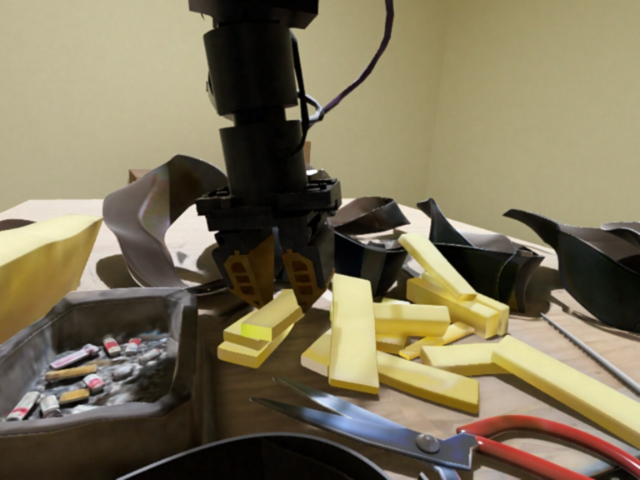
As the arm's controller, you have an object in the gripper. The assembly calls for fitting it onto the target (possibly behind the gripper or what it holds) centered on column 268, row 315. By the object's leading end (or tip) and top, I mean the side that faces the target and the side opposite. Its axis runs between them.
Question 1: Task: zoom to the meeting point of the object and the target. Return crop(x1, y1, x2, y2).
crop(170, 260, 350, 440)
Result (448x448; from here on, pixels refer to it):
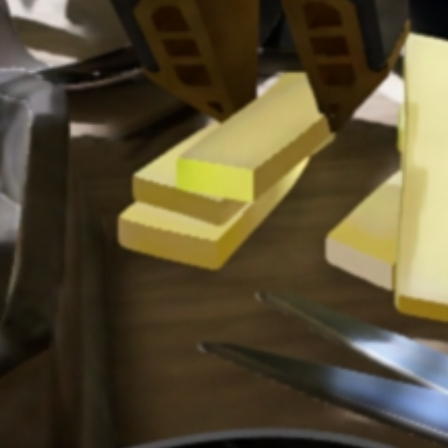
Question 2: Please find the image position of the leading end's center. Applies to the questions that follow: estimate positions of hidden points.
x=279, y=142
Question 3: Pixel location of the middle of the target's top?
x=246, y=137
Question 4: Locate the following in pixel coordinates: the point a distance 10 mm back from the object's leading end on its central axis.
x=277, y=111
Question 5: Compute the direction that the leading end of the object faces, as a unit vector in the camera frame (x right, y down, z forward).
[0.06, 0.99, 0.12]
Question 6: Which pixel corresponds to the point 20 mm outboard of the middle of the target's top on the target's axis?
x=248, y=80
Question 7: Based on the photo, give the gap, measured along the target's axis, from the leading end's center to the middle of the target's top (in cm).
0.73 cm
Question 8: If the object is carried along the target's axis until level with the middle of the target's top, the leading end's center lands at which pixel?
x=278, y=163
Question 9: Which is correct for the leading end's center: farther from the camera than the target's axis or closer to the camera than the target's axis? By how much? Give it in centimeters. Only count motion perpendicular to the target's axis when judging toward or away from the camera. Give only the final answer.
closer, 1.84 cm
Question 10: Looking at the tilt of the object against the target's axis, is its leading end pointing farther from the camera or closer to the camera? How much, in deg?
closer, 8 deg
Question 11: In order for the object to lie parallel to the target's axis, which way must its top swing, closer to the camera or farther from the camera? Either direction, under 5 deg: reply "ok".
closer
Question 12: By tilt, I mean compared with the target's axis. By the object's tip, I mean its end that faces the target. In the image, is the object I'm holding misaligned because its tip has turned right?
Yes
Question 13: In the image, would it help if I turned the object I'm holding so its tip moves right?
No
